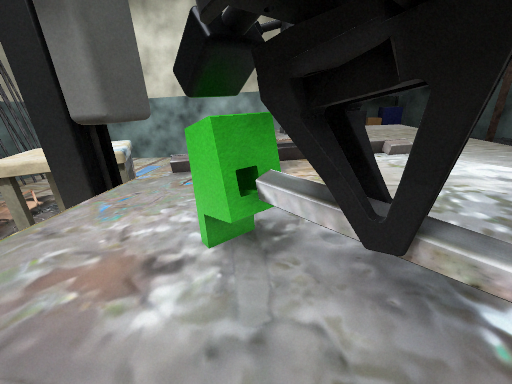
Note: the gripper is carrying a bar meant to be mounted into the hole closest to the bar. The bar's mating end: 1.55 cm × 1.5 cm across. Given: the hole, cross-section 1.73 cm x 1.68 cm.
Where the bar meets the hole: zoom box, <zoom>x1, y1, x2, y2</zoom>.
<zoom>220, 110, 350, 240</zoom>
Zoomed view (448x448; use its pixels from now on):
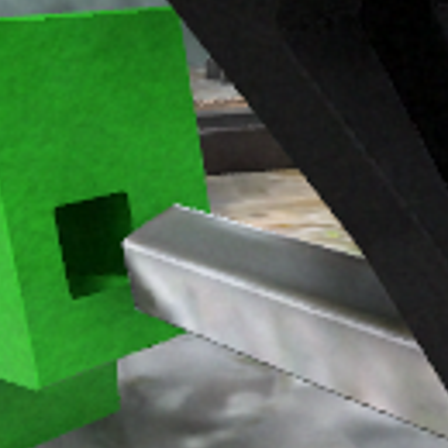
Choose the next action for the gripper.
Swing the bar's tail end 14° toward the top of the picture and 12° toward the viewer, pivoting on its leading end. Roll it 15° clockwise, as seen from its tail end. Shift the bar 1.8 mm toward the top of the picture and 6.1 mm toward the viewer. Then push it straight in.
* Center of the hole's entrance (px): [99, 244]
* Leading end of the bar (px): [152, 256]
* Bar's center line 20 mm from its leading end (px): [242, 288]
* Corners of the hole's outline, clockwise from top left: [52, 207], [127, 189], [142, 278], [70, 301]
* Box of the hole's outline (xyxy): [52, 189, 142, 301]
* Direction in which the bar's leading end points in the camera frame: [-0.72, -0.29, 0.64]
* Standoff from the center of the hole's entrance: 8.3 mm
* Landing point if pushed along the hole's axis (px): [125, 254]
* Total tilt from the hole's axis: 18°
